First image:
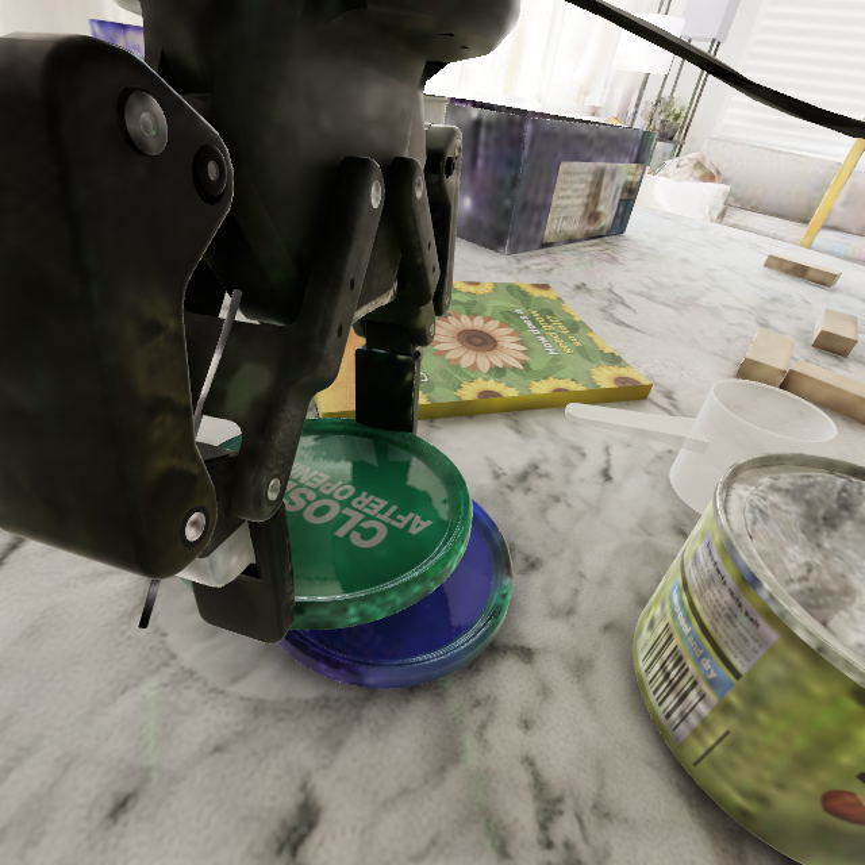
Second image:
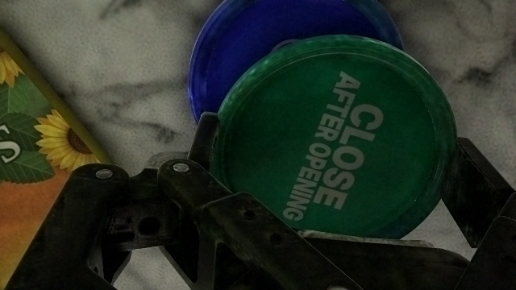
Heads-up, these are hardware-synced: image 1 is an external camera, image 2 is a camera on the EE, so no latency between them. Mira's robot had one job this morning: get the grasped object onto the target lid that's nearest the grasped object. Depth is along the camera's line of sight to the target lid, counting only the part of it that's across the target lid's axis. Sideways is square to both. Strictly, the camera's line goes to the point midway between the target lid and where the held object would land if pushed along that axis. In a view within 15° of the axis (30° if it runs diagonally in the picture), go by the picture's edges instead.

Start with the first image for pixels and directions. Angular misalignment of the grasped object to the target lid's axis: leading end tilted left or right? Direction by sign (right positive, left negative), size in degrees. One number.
1

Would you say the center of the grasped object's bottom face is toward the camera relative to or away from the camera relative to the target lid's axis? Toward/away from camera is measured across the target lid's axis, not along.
Toward

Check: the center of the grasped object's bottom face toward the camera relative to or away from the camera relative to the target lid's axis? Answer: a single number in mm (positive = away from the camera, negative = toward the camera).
-3

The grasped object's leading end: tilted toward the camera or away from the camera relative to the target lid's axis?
Toward

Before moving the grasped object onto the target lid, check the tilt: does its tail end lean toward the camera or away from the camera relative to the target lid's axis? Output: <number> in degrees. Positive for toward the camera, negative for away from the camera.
-5
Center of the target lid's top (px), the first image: x=388, y=549
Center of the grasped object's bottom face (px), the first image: x=327, y=509
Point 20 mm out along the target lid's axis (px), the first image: x=393, y=506
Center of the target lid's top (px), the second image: x=299, y=89
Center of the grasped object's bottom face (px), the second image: x=330, y=154
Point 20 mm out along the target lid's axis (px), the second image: x=308, y=105
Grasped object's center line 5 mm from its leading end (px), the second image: x=332, y=160
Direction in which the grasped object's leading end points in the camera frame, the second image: [0.01, -0.44, 0.90]
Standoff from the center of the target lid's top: 21 mm
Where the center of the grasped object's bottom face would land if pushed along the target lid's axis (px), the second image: x=319, y=132
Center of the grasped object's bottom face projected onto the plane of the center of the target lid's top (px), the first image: x=327, y=555

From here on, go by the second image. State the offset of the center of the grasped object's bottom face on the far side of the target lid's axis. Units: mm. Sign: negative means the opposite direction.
20

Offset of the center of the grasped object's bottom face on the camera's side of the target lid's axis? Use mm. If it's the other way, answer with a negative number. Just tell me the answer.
-20
